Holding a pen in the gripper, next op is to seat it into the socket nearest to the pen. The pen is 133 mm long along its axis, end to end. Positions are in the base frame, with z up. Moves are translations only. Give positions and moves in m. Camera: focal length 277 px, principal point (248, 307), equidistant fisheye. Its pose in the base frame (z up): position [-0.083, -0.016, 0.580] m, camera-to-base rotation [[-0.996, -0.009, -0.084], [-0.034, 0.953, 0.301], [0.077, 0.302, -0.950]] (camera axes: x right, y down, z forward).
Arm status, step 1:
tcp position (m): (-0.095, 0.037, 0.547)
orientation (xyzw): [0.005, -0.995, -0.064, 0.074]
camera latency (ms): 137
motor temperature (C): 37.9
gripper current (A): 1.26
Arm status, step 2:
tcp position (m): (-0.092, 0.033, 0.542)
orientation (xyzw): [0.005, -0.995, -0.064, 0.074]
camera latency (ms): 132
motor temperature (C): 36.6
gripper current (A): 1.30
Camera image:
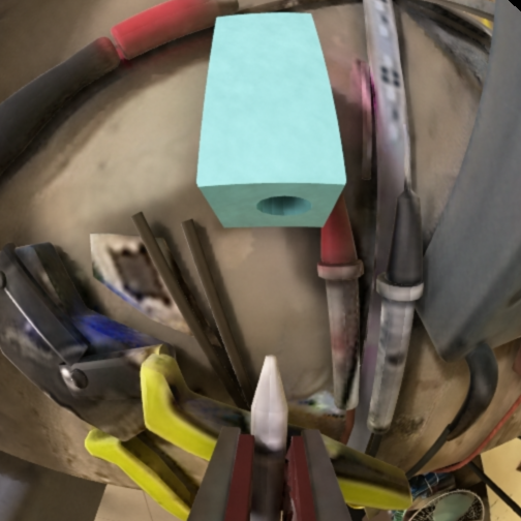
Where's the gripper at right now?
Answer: (-0.092, 0.033, 0.542)
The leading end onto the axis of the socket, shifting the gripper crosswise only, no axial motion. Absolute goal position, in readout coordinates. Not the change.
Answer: (-0.093, 0.031, 0.549)
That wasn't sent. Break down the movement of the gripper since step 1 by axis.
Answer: (0.003, -0.004, -0.005)
